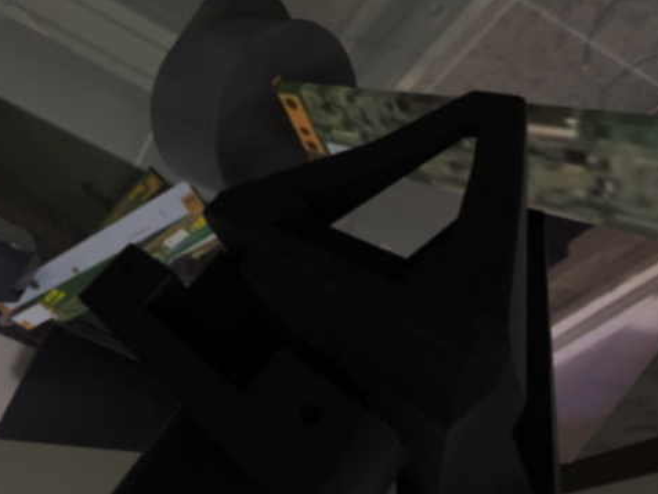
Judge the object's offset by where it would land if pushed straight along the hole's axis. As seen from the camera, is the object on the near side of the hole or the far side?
near
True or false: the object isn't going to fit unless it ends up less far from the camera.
False
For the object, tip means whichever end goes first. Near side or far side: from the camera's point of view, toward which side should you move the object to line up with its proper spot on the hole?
Far side
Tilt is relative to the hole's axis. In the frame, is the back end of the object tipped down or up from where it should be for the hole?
up
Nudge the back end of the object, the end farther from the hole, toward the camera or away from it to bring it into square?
Toward the camera
